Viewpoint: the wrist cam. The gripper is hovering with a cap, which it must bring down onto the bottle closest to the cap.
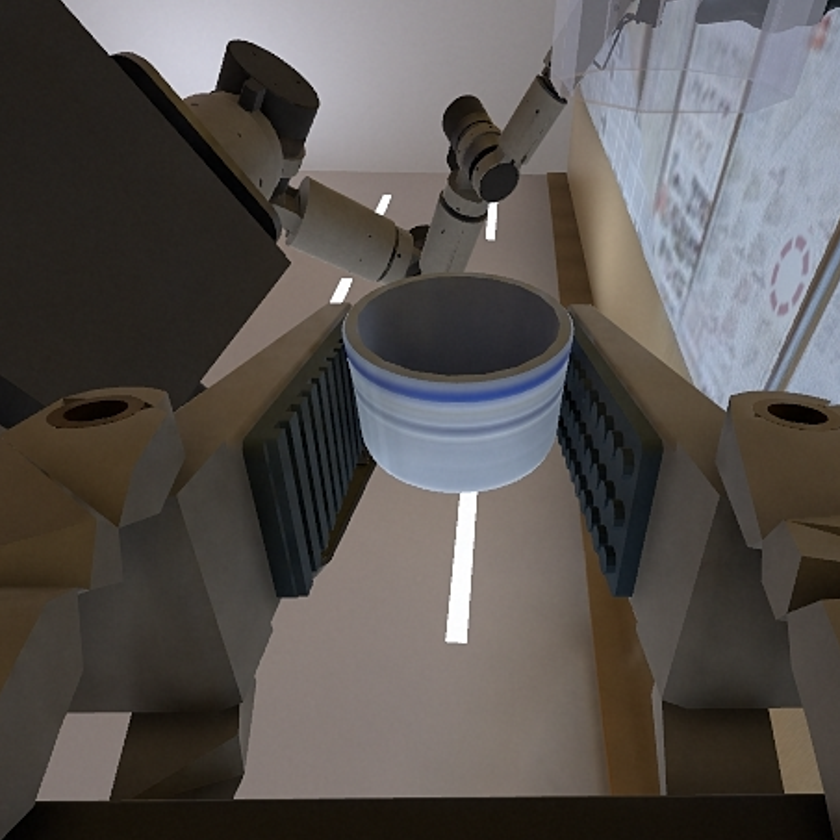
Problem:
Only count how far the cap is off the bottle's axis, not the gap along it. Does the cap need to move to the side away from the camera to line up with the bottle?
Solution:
Yes
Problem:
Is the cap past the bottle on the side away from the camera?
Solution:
No
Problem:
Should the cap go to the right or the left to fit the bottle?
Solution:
It should go to the right.
